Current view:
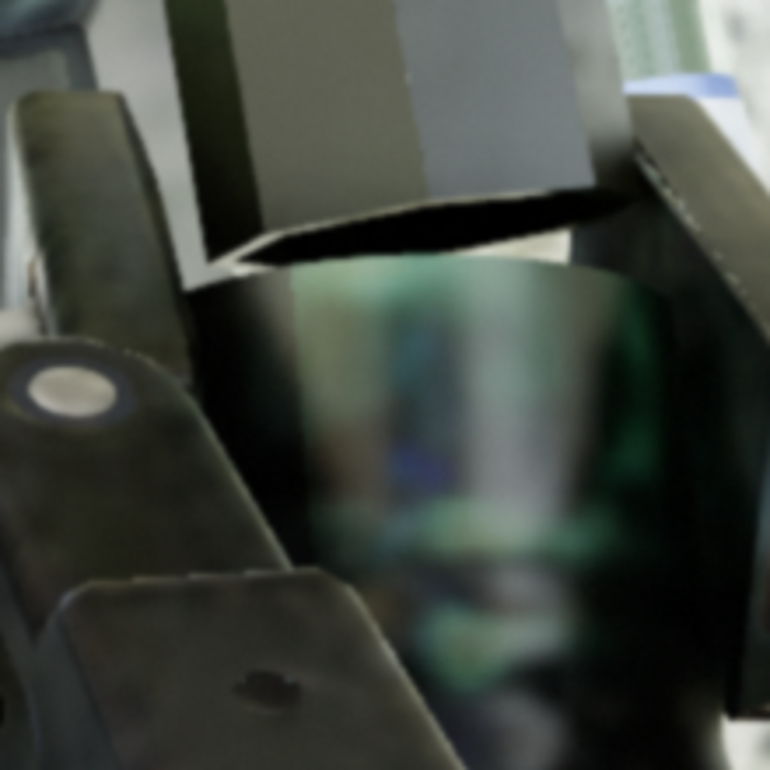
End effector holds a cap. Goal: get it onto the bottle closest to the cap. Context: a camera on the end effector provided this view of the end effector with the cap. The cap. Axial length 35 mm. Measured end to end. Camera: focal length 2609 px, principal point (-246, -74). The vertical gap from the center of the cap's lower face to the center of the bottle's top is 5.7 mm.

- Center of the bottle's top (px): (422, 233)
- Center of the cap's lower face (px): (395, 332)
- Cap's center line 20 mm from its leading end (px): (426, 689)
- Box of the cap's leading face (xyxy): [128, 253, 673, 397]
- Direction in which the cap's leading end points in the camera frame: [0.02, -0.91, 0.41]
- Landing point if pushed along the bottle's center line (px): (377, 235)

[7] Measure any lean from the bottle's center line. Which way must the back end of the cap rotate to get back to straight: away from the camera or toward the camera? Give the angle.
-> Away from the camera, 10°

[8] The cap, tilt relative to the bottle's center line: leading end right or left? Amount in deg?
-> Right, 5 degrees
